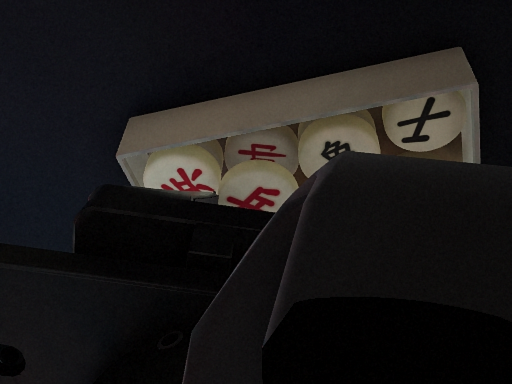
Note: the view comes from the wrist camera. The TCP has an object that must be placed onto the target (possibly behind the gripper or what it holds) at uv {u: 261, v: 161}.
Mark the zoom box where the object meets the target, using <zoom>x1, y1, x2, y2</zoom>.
<zoom>160, 100, 320, 260</zoom>
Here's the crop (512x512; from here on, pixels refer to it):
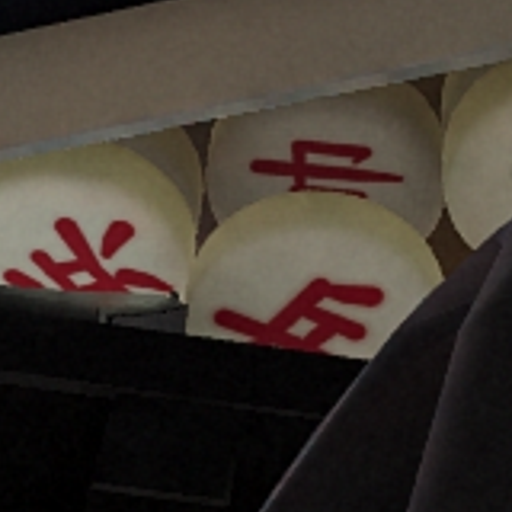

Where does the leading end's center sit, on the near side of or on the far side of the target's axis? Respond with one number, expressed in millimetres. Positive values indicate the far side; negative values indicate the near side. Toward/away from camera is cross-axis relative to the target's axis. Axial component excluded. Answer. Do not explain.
0.1

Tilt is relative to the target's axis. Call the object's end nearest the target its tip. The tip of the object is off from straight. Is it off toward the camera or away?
away

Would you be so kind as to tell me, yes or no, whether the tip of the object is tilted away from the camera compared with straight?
Yes

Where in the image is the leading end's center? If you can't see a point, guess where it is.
x=316, y=293

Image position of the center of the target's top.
x=325, y=197

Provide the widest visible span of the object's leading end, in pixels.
256 px

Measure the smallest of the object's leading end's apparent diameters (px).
210 px

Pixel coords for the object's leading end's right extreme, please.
x=444, y=300

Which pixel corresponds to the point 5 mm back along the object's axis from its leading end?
x=315, y=321

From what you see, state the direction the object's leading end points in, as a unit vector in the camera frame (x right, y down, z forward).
[0.03, -0.57, 0.82]

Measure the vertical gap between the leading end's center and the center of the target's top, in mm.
15.5 mm

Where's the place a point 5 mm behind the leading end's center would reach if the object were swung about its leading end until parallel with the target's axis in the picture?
x=314, y=326

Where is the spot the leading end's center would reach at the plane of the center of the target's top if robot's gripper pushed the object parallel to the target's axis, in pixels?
x=322, y=197

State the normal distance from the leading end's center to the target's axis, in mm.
0.3 mm
